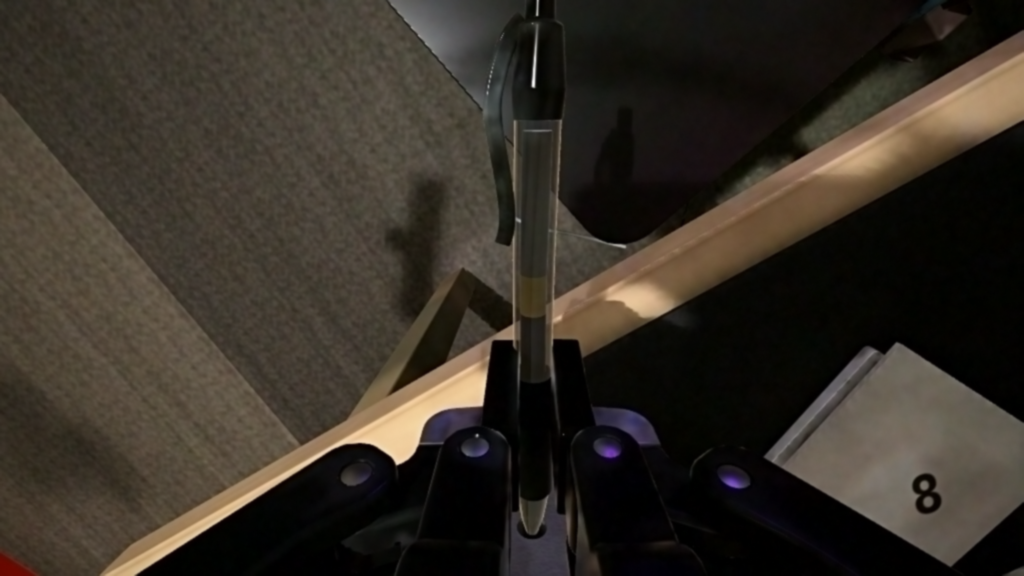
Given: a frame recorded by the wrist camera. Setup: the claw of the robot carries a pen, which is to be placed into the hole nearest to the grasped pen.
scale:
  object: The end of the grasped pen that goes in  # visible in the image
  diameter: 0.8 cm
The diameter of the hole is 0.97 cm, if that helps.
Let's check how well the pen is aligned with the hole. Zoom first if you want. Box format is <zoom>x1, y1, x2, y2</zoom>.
<zoom>430, 366, 640, 576</zoom>
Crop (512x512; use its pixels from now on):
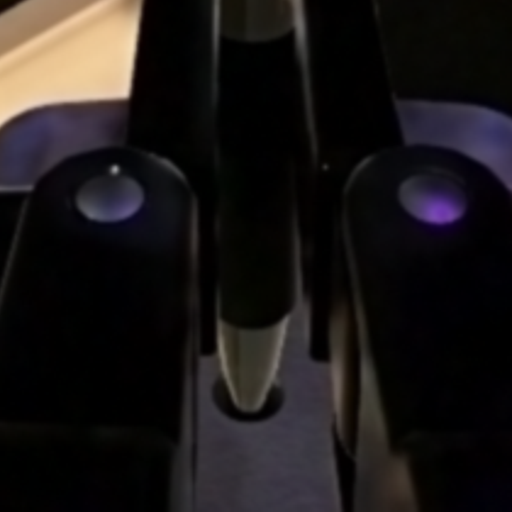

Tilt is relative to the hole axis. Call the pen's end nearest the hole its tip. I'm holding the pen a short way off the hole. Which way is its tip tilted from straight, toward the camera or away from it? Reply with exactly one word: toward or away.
away

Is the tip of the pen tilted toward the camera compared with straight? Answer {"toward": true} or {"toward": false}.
{"toward": false}
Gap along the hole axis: 7 mm
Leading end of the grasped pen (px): (249,399)
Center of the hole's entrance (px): (248,393)

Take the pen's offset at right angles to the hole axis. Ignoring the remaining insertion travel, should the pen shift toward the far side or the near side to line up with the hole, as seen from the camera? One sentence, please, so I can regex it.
It should shift toward the far side.

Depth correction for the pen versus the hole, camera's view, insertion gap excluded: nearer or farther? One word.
farther
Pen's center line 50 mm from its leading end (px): (254,58)
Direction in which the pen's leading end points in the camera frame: [0.01, 0.93, 0.37]
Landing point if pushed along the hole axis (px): (248,445)
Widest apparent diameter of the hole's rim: 73 px
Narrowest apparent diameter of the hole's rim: 57 px
